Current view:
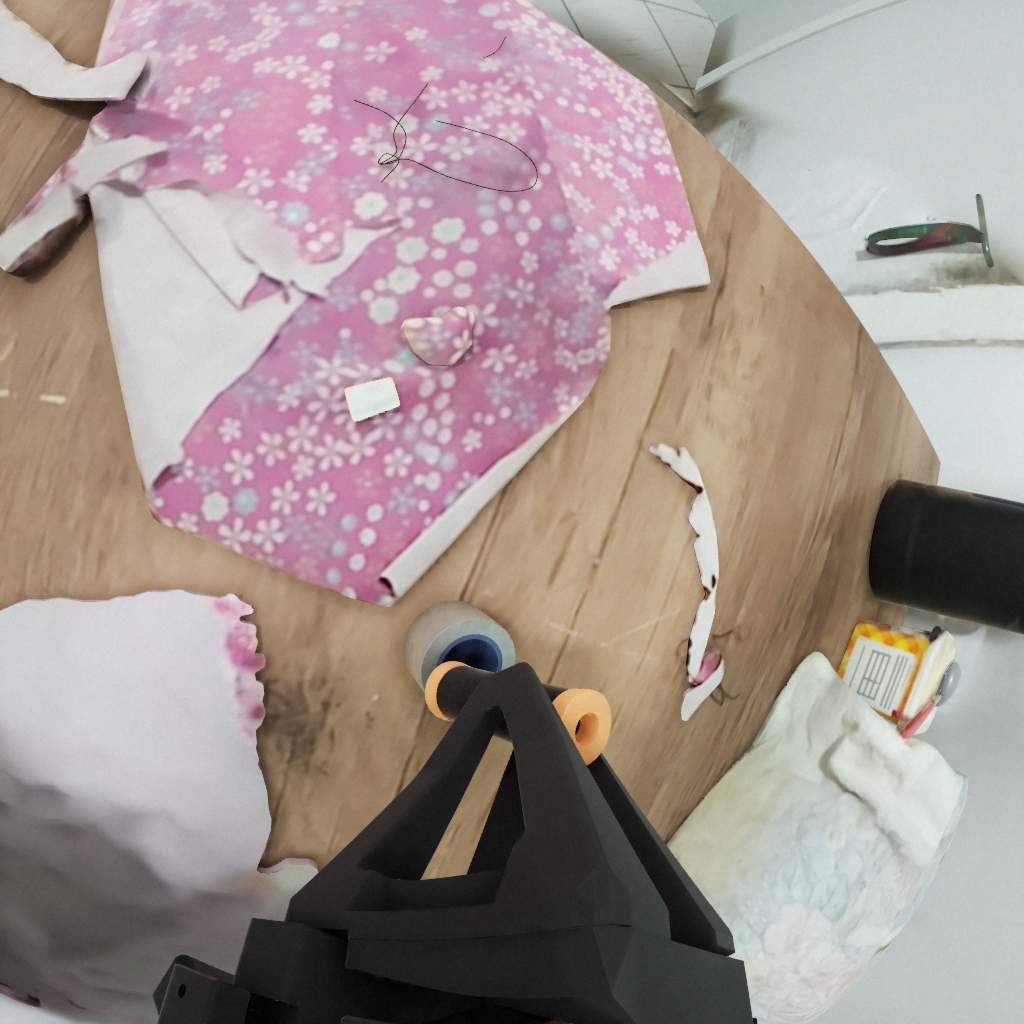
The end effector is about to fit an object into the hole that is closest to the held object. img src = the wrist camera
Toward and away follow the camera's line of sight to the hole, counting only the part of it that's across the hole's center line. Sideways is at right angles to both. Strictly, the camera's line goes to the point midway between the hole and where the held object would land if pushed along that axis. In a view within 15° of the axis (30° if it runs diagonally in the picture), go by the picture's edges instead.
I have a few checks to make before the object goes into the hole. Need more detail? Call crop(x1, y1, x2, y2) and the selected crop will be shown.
crop(340, 600, 620, 880)
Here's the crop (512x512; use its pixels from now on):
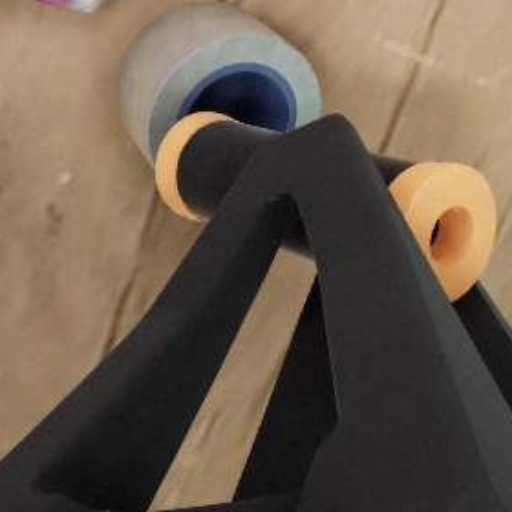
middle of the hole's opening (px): (237, 123)
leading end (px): (201, 164)
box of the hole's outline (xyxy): [184, 71, 288, 173]
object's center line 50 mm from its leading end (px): (412, 227)
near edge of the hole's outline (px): (206, 86)
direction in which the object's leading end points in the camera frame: [-0.65, 0.10, 0.75]
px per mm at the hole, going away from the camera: 4.5
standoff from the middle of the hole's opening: 7 mm
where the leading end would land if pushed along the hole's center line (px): (187, 147)
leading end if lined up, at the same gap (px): (252, 139)
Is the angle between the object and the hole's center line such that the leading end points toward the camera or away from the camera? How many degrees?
away, 3.2°
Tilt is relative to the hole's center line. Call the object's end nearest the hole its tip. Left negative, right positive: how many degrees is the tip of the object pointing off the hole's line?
-19.0°
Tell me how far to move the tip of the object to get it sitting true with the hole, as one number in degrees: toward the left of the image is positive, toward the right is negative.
-19.0°
